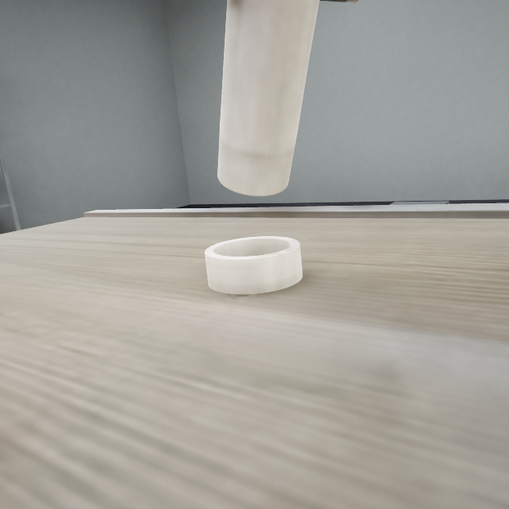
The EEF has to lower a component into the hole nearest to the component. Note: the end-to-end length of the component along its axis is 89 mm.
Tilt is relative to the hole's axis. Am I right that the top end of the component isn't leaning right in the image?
No

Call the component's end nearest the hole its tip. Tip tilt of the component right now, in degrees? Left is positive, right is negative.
+10°

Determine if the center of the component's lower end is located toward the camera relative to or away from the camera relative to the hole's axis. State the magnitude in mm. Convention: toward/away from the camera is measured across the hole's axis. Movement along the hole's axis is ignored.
away, 2 mm

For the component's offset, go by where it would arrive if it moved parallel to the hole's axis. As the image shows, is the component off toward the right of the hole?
Yes

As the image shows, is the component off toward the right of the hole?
Yes

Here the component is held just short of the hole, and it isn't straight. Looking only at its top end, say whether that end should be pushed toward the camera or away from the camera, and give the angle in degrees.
Away from the camera, 23°

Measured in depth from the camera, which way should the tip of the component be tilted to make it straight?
Toward the camera

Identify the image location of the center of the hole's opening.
[252, 246]

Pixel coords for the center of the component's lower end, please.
[253, 179]

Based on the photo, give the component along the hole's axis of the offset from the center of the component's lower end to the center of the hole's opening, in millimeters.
28 mm

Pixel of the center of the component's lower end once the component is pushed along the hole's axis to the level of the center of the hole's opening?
[259, 245]
